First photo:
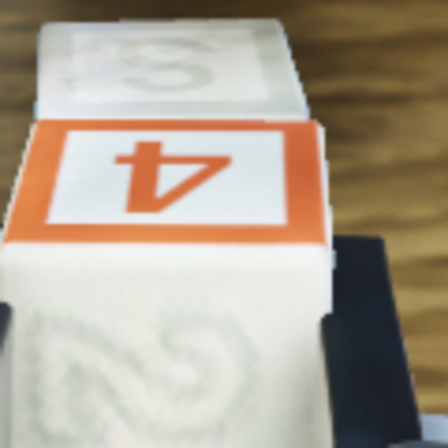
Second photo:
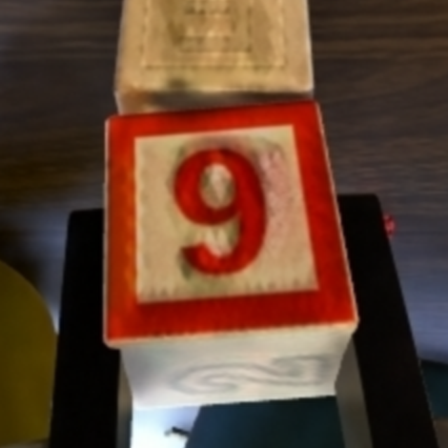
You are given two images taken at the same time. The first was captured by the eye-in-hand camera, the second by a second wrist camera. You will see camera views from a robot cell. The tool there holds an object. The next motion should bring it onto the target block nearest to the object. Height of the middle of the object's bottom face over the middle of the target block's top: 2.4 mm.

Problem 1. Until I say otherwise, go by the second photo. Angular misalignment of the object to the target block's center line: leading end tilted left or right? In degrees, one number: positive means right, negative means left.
-5

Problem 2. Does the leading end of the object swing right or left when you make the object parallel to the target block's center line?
right

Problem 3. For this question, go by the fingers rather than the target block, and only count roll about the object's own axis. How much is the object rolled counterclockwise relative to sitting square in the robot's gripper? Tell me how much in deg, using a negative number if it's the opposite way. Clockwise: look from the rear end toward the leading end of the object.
+2

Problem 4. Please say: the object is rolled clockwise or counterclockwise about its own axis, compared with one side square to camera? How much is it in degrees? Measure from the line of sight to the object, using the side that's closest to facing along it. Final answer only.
0°

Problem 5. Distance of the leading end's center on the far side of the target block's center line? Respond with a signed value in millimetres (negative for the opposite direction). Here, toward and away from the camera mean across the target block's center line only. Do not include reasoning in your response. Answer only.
+0.3

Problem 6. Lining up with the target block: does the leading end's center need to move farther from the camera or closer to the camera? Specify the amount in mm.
closer, 0.3 mm

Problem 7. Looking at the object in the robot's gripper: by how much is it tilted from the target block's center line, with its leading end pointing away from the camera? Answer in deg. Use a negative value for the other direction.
+1
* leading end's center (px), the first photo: (176, 252)
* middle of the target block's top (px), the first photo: (173, 244)
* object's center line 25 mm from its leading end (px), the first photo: (167, 373)
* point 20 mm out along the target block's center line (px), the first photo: (185, 335)
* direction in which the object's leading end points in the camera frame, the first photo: [0.04, -0.24, 0.97]
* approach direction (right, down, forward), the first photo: [-0.05, -0.23, 0.97]
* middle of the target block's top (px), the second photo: (215, 139)
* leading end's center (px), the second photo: (214, 155)
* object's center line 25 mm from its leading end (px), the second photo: (228, 334)
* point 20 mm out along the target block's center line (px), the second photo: (213, 275)
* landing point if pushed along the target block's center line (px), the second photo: (215, 140)
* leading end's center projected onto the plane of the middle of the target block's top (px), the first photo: (174, 242)
